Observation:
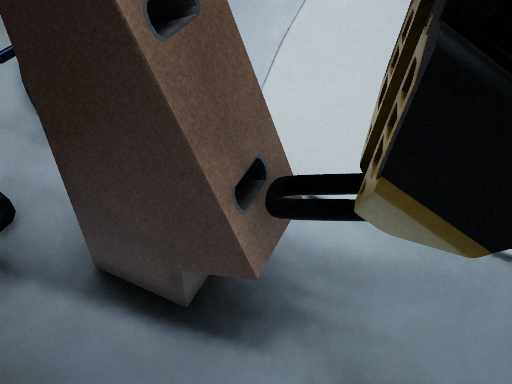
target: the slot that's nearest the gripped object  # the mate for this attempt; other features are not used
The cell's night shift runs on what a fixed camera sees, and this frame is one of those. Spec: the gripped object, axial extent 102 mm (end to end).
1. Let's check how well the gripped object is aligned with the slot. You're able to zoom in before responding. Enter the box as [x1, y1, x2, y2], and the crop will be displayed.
[200, 100, 360, 260]
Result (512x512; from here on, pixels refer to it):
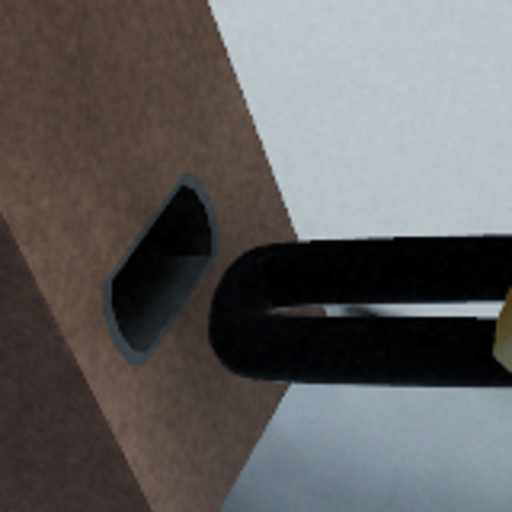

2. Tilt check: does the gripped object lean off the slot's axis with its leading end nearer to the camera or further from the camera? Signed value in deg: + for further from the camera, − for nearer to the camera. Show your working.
If it were straight, the gripped object would be seen about 58° from end-on
It's seen about 74° from end-on
Its tail end leans 74 - 58 = 16° further from the camera, so its leading end points nearer to the camera
So: -16

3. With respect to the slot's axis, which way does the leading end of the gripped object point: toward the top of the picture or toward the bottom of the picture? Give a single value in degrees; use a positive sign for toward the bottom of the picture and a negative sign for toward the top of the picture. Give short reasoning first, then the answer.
Leading end at [212, 311]
20 mm back along its center line: [384, 310]
If it were straight, that would be at [368, 313]
The difference has a component of 2.6 px toward the top of the picture
At about 9.06 px/mm, that's 2.6 / 9.06 = 0.3 mm
Its tail end leans asin(0.3 / 20) = 1° that way, so its leading end points toward the bottom of the picture
So: 1

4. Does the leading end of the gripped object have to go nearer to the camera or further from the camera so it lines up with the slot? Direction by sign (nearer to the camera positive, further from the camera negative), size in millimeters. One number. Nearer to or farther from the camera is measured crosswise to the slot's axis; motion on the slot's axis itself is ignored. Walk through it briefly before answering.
Leading end at [212, 311], slot at [164, 267]
Gap along the axis ≈ 4.2 mm
Pushed straight in, it lands at [182, 311]
Its miss has a component of 18.2 px further from the camera
Scale that way ≈ 4.74 px/mm
Offset = 18.2 / 4.74 = 3.8 mm
So: 3.8

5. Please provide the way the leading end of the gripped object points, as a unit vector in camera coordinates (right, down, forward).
[-0.96, 0.01, 0.29]

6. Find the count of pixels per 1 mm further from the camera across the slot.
4.8
